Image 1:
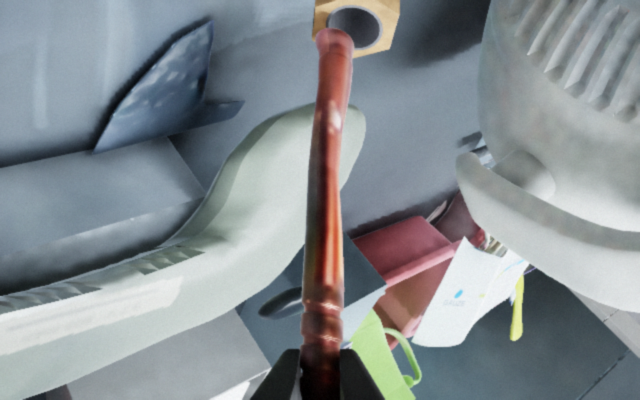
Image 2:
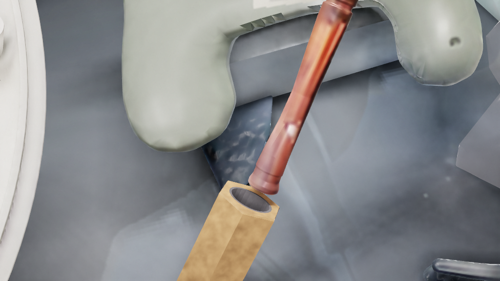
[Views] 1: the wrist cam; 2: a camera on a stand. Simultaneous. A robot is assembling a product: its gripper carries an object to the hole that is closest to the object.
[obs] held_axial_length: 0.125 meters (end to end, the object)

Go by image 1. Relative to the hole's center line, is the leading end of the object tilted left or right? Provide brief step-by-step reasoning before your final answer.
Leading end at (334, 38)
50 mm back along its center line: (326, 220)
If it were straight, that would be at (320, 214)
The difference has a component of 6.7 px right
At about 4.51 px/mm, that's 6.7 / 4.51 = 1.5 mm
Its tail end leans asin(1.5 / 50) = 2° that way, so its leading end points left
=> Left
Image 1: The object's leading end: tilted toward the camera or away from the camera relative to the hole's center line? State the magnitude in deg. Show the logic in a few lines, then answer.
If it were straight, the object would be seen about 48° from end-on
It's seen about 52° from end-on
Its tail end leans 52 - 48 = 4° away from the camera, so its leading end points toward the camera
=> 4° toward
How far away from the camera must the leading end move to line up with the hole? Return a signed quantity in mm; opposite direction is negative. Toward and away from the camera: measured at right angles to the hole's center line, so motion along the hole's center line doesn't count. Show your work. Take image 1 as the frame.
Image 1: leading end at (334, 38), hole at (353, 28)
Image 2: leading end at (261, 189), hole at (250, 199)
Let g be the gap along the axis, d the offset away from image 1's camera, and s the offset to the right in image 1
s ≈ -4.8 mm
In image 1 it looks 2.7 mm out along the axis: 0.73 g + 0.69 d + 0.02 s = 2.7
In image 2 it looks 1.9 mm across the axis (right is positive): -0.89 d - 0.45 s = 1.9
Solving: g = 3.6 mm, d = 0.3 mm
=> -0.3
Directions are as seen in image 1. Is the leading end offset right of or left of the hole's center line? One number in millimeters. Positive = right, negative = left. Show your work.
Leading end at (334, 38), hole at (353, 28)
Gap along the axis ≈ 3.6 mm
Pushed straight in, it lands at (335, 28)
Its miss has a component of 18.3 px left
Scale that way ≈ 3.83 px/mm
Offset = 18.3 / 3.83 = 4.8 mm
=> -4.8
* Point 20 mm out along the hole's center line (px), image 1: (349, 91)
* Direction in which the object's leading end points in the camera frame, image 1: [0.05, -0.93, 0.37]
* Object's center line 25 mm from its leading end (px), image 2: (287, 128)
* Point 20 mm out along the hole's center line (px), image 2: (274, 152)
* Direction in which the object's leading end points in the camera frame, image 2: [-0.35, 0.88, 0.32]
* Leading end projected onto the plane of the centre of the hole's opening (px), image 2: (257, 197)
